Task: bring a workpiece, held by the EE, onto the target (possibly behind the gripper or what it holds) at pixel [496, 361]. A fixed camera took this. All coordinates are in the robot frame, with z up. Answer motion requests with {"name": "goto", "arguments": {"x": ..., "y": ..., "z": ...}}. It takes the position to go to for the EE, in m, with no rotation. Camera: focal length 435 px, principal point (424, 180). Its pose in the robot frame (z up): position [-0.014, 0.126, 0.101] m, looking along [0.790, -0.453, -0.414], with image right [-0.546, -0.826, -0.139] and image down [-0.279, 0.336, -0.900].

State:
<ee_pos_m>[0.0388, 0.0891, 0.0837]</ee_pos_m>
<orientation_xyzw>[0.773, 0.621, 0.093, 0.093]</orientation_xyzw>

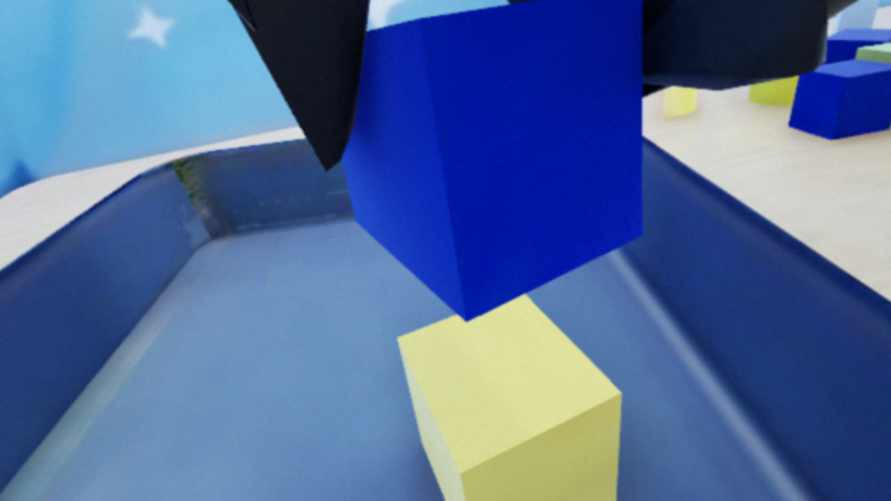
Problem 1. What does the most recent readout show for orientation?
[0.773, 0.621, 0.093, 0.093]
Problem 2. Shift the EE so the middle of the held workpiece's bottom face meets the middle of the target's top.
{"name": "goto", "arguments": {"x": 0.0371, "y": 0.0893, "z": 0.0574}}
